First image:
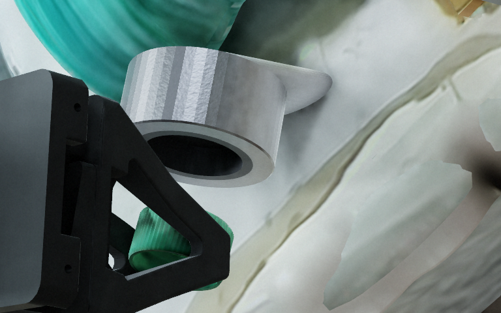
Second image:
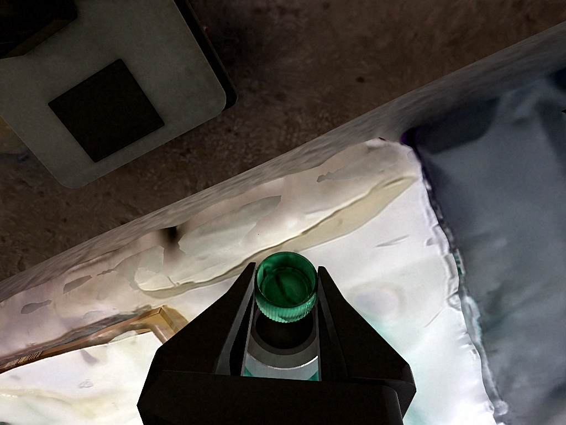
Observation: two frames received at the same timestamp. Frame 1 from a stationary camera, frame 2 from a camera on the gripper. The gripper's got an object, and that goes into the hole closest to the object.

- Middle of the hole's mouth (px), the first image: [193, 156]
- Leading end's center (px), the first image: [187, 223]
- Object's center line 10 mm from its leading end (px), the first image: [180, 251]
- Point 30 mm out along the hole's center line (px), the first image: [176, 240]
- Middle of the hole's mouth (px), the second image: [284, 319]
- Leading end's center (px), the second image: [285, 293]
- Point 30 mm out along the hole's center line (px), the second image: [285, 291]
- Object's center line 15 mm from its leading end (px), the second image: [286, 280]
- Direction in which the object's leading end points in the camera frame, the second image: [-0.02, 0.62, 0.78]
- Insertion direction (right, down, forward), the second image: [-0.03, 0.69, 0.72]
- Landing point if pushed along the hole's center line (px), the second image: [284, 315]
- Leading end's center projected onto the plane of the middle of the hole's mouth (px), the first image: [199, 159]
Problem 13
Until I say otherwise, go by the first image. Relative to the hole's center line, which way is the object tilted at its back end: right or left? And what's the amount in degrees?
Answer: Left, 4 degrees
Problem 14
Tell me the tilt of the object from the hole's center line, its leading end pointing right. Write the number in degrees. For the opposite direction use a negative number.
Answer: 4
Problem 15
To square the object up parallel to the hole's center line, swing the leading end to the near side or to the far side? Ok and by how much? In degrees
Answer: Near side, 3 degrees
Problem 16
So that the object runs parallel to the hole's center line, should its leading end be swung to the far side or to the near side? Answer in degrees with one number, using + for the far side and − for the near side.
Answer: -3
